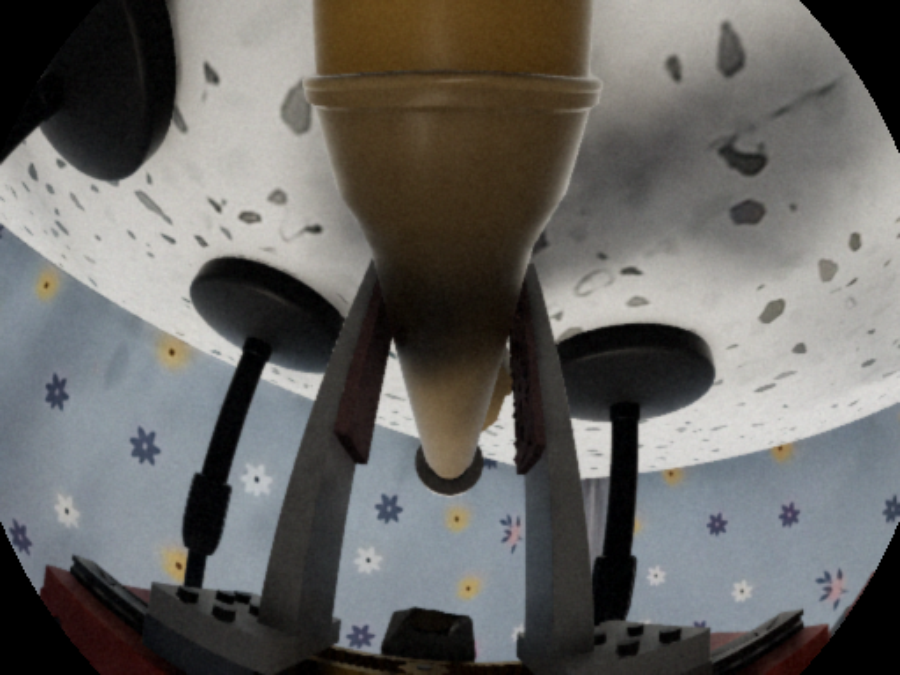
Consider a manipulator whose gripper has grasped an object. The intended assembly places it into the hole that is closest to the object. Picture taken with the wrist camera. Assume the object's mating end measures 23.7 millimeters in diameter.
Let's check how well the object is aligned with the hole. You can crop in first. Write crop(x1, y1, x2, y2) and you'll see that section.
crop(360, 360, 540, 540)
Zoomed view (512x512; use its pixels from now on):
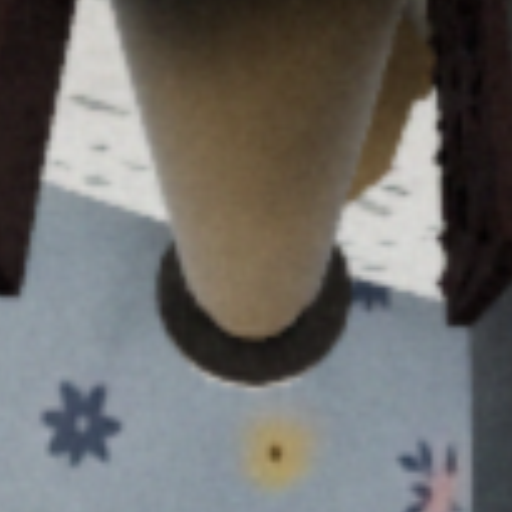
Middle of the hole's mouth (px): (254, 289)
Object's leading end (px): (254, 292)
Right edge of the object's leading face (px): (305, 291)
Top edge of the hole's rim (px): (254, 237)
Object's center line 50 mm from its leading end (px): (255, 208)
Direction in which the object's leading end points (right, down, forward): [-0.01, 0.63, 0.78]

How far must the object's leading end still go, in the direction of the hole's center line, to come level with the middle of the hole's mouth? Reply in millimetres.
Hard to tell when looking along the axis: probably 0 to 19 mm. A side view would help.
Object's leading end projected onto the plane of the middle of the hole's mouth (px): (254, 293)
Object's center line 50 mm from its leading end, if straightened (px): (255, 250)
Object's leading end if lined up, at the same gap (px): (254, 288)

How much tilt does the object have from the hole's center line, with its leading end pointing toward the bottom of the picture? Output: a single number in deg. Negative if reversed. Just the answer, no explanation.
9.0

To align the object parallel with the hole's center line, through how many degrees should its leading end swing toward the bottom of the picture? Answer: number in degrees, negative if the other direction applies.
-9.0
